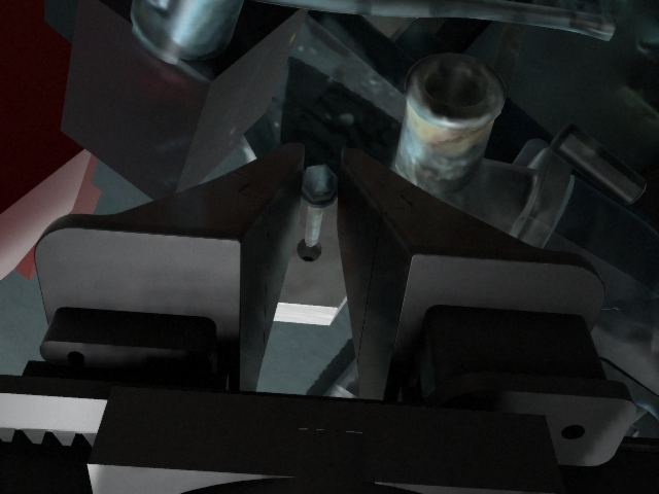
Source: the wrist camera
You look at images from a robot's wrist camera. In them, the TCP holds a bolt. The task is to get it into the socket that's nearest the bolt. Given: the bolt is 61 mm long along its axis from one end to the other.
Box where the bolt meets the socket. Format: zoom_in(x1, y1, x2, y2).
zoom_in(250, 200, 360, 310)
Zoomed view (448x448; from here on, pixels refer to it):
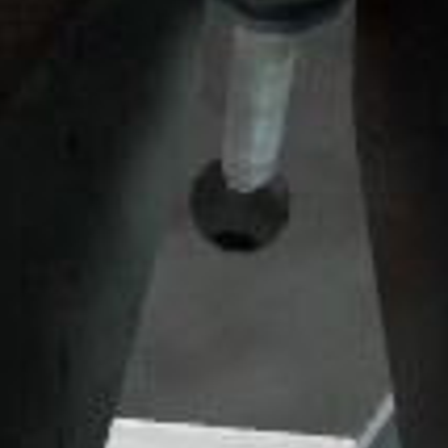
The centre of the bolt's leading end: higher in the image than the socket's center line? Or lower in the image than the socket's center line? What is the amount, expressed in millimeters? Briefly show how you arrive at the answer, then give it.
Leading end at (249, 163), socket at (240, 202)
Gap along the axis ≈ 21.5 mm
Pushed straight in, it lands at (240, 222)
Its miss has a component of 19.4 px toward the bottom of the picture
Scale that way ≈ 11.53 px/mm
Offset = 19.4 / 11.53 = 1.7 mm
Final answer: 1.7 mm lower
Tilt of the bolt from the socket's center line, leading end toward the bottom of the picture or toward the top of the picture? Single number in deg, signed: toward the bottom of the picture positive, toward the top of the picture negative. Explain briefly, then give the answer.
Leading end at (249, 163)
30 mm back along its center line: (262, 59)
If it were straight, that would be at (263, 62)
The difference has a component of 3.1 px toward the top of the picture
At about 14.24 px/mm, that's 3.1 / 14.24 = 0.2 mm
Its tail end leans asin(0.2 / 30) = 0° that way
Final answer: 0
